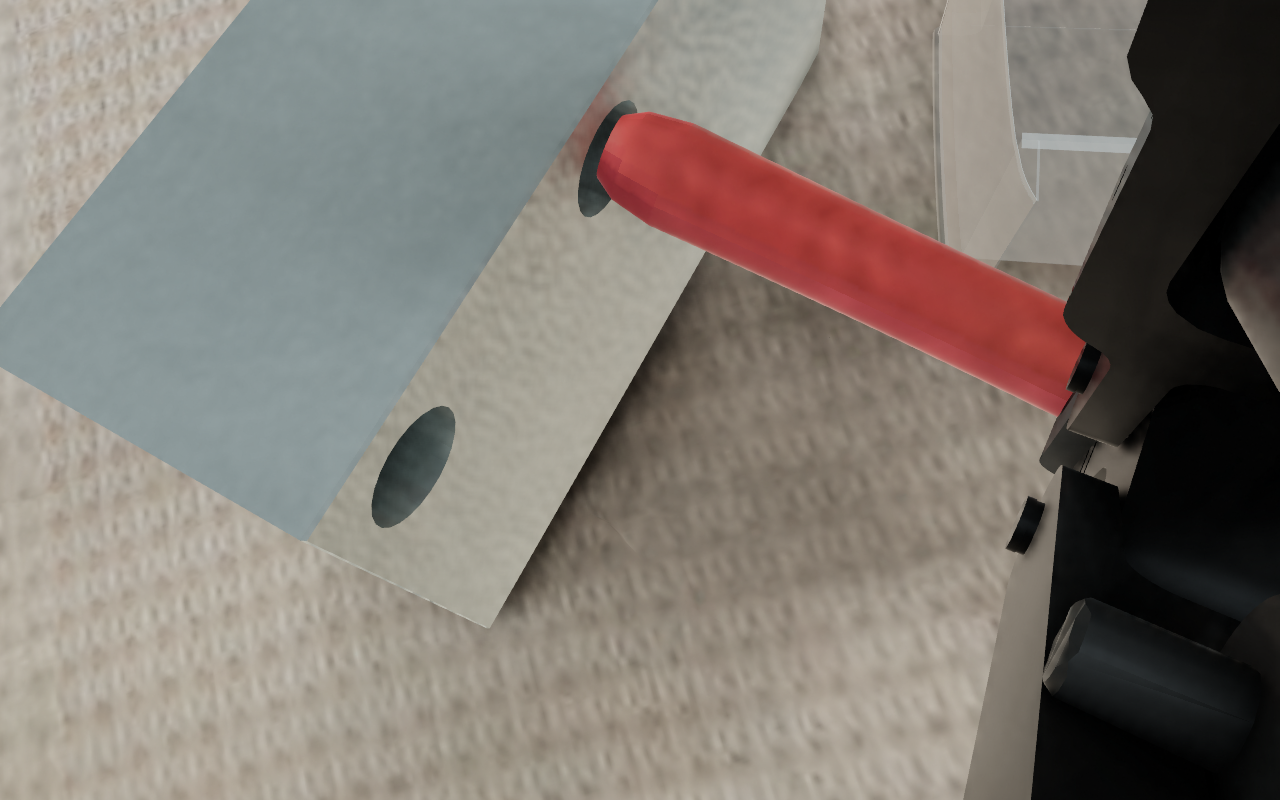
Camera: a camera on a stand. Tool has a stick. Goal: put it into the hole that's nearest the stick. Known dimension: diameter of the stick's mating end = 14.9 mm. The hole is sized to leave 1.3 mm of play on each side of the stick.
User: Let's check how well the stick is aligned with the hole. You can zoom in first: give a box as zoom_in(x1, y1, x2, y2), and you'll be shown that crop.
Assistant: zoom_in(410, 0, 950, 540)
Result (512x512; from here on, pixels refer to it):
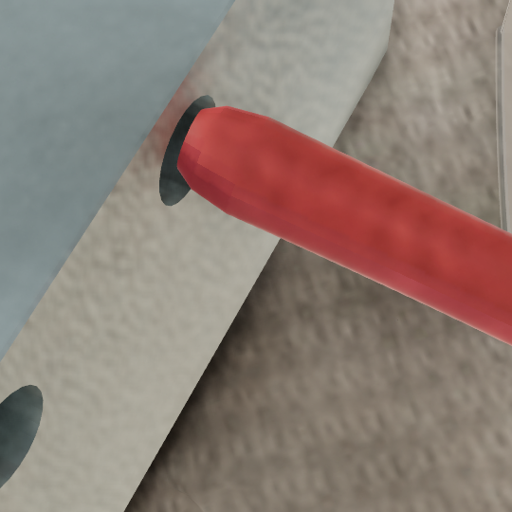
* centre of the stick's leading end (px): [190, 138]
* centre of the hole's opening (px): [188, 151]
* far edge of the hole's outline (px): [206, 158]
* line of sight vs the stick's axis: 80.0°
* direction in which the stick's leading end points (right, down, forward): [-0.89, -0.45, 0.03]
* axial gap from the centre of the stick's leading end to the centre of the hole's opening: 2 mm
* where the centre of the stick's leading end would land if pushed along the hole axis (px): [179, 133]
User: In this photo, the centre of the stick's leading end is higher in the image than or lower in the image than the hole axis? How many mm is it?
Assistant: 2 mm higher
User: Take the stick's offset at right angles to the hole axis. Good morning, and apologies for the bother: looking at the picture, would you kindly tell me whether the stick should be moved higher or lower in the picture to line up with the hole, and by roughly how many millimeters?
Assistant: Lower, by 2 mm
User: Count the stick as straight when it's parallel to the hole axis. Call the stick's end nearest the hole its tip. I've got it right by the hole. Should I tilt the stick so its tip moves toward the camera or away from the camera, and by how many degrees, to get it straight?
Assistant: Tip away from the camera, 11.1°
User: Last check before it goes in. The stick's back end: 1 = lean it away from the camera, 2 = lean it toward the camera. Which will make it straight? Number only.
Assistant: 2
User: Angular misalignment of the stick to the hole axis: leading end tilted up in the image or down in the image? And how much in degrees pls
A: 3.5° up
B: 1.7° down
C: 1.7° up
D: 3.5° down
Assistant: A
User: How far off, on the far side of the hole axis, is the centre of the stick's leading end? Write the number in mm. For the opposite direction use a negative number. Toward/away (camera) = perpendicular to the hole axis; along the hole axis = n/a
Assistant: -6
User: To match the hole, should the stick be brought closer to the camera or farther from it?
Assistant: Farther
